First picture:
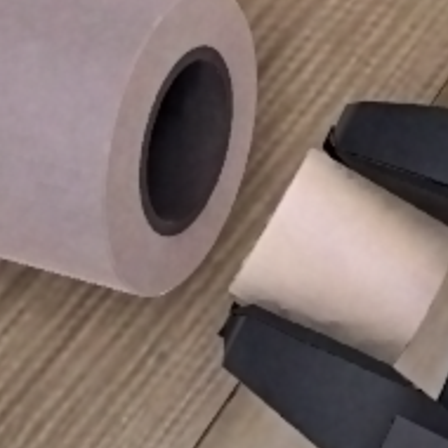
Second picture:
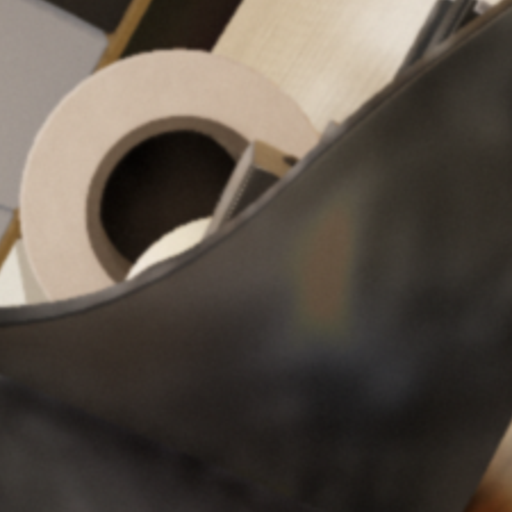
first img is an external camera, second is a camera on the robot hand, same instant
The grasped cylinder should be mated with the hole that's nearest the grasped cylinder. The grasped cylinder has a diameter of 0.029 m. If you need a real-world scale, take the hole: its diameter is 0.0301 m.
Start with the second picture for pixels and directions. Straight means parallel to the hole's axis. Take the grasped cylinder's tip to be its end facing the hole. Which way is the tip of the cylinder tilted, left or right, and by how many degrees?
Left, 17 degrees
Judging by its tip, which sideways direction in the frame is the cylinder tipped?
Left
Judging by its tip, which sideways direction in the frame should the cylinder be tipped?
Right
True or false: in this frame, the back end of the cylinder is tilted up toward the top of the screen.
False
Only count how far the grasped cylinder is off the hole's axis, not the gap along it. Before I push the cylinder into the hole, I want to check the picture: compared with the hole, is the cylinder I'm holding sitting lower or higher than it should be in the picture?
lower
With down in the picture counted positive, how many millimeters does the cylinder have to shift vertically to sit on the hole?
-10 mm
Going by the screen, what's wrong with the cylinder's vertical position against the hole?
It's low
